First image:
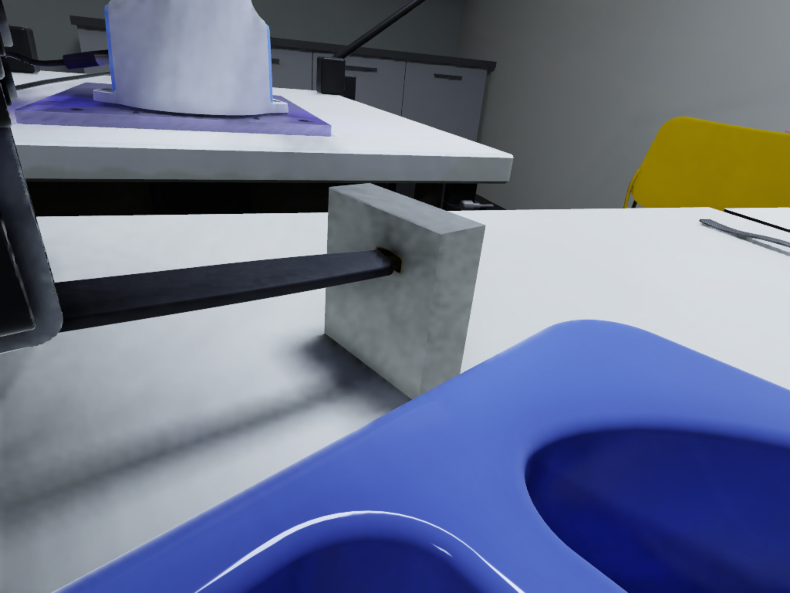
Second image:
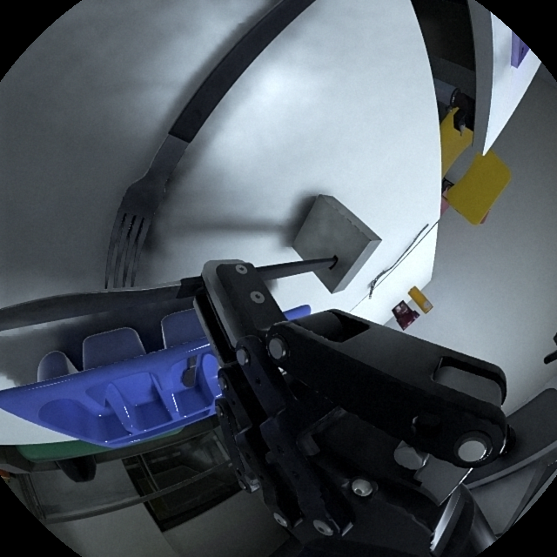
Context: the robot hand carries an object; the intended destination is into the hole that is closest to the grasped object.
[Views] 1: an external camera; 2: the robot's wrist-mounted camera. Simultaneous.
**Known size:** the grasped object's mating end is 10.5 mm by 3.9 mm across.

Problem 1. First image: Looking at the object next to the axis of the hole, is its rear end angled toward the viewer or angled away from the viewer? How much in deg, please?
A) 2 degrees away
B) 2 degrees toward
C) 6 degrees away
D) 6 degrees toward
A
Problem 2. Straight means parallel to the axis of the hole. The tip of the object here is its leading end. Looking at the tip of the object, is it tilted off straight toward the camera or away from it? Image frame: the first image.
Toward
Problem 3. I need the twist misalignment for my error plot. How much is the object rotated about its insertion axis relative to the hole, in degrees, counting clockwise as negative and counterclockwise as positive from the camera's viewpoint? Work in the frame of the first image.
-14°
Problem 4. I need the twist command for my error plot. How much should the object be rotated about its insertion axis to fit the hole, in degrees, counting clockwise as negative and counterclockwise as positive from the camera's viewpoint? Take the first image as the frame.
14°
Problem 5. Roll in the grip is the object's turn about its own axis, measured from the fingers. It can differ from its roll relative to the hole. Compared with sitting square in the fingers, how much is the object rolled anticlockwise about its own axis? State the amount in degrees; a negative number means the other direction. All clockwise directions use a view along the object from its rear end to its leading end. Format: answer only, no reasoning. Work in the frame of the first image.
-13
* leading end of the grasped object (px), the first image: (387, 261)
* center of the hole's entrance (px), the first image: (388, 259)
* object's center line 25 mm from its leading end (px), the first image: (311, 271)
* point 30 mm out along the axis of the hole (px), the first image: (300, 279)
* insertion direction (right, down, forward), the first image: [0.75, -0.22, 0.62]
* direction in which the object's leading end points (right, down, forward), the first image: [0.79, -0.15, 0.59]
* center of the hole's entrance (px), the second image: (332, 262)
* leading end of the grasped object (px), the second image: (331, 262)
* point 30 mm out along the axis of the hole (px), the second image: (304, 267)
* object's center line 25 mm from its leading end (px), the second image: (310, 266)
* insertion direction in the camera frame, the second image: [0.77, -0.16, 0.62]
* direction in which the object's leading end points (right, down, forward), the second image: [0.71, -0.14, 0.69]
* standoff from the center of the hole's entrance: 0.9 mm
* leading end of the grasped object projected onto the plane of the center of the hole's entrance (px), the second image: (332, 262)
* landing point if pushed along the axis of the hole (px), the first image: (389, 260)
